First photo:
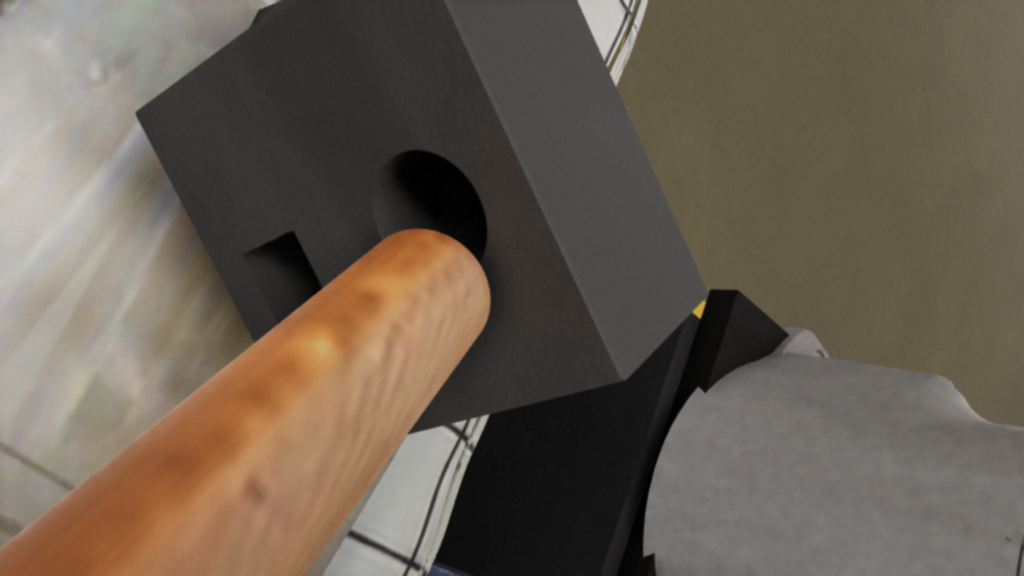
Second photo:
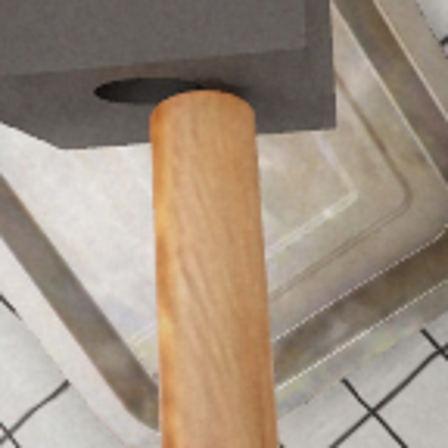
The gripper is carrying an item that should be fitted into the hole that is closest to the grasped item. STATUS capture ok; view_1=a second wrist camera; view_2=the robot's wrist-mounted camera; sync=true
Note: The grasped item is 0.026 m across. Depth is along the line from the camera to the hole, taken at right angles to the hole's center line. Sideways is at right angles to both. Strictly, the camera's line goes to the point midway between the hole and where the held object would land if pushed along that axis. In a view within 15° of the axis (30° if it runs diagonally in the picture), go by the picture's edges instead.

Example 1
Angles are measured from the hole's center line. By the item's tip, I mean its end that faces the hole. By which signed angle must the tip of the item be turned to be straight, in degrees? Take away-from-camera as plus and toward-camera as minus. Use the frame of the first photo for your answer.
-17°

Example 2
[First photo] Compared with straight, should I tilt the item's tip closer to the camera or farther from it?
Closer to the camera.

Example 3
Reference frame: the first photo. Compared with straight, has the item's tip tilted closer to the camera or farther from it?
Farther from the camera.

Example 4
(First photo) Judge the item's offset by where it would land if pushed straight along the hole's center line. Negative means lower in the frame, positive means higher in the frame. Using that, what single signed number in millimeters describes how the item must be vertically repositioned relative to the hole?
+12.1 mm
